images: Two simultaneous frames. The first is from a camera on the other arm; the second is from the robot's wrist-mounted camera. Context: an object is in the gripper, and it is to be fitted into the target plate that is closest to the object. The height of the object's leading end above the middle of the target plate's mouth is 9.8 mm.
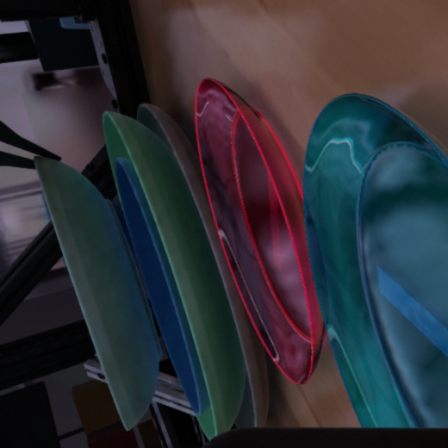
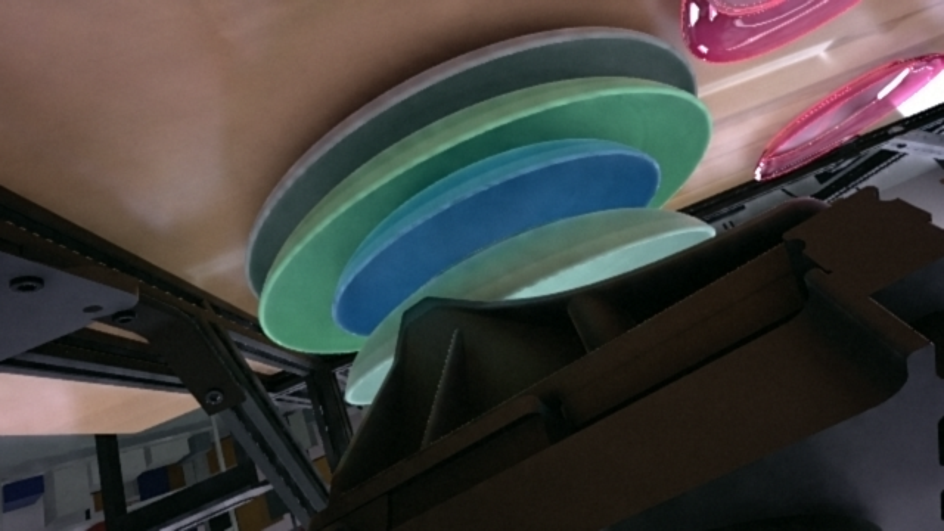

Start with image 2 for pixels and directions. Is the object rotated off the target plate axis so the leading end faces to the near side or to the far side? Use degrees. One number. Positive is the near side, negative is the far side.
0.3

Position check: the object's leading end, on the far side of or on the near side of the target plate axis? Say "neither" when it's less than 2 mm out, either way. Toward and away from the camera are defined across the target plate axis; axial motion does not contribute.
Near side

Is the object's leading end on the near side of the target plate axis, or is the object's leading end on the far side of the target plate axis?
Near side

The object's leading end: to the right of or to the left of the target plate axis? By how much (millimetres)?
0.5 mm left

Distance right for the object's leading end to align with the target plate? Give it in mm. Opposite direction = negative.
0.5

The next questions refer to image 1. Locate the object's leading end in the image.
(137, 278)

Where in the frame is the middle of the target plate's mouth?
(156, 287)

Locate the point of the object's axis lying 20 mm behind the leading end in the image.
(105, 288)

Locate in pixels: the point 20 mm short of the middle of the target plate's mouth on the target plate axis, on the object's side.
(125, 297)

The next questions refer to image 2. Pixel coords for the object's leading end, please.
(504, 274)

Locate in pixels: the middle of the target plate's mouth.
(501, 264)

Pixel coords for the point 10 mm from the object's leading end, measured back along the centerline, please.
(512, 289)

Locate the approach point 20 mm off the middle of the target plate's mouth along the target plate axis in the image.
(515, 293)

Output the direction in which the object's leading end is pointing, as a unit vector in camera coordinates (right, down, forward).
[-0.39, -0.87, 0.31]

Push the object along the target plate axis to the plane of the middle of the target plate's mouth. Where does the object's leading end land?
(497, 259)

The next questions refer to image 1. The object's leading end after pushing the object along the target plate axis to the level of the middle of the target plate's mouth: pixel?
(152, 274)
